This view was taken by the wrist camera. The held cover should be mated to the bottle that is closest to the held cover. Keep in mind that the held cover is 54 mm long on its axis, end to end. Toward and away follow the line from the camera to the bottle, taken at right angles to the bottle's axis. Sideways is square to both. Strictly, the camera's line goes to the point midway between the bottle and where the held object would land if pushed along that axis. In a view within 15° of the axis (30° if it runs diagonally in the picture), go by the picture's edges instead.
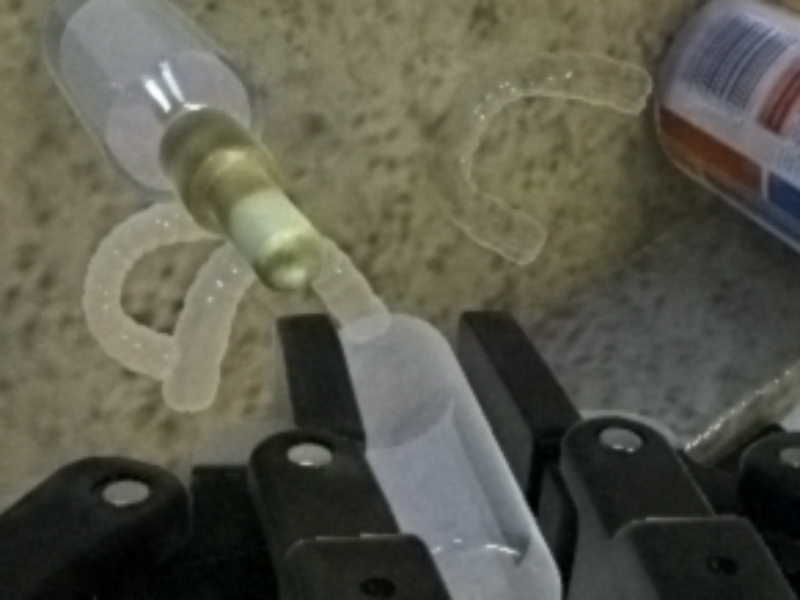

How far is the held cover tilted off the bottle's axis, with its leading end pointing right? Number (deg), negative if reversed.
8

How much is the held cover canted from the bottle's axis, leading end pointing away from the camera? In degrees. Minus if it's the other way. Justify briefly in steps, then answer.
Leading end at (382, 382)
30 mm back along its center line: (425, 493)
If it were straight, that would be at (482, 509)
The difference has a component of 41.1 px closer to the camera
At about 5.61 px/mm, that's 41.1 / 5.61 = 7.3 mm
Its rear end leans asin(7.3 / 30) = 14° that way, so its leading end points farther from the camera
Answer: 14

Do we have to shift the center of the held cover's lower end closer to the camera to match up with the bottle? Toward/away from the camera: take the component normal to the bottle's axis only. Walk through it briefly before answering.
Leading end at (382, 382), bottle at (294, 262)
Gap along the axis ≈ 34.4 mm
Pushed straight on, it lands at (294, 272)
Its miss has a component of 7.5 px farther from the camera
Scale that way ≈ 5.14 px/mm
Offset = 7.5 / 5.14 = 1.5 mm
Answer: Yes

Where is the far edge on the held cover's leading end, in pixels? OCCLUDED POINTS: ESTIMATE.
(422, 436)

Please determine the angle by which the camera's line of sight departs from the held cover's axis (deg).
28

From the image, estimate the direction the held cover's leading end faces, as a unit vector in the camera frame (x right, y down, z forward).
[-0.02, -0.37, 0.93]
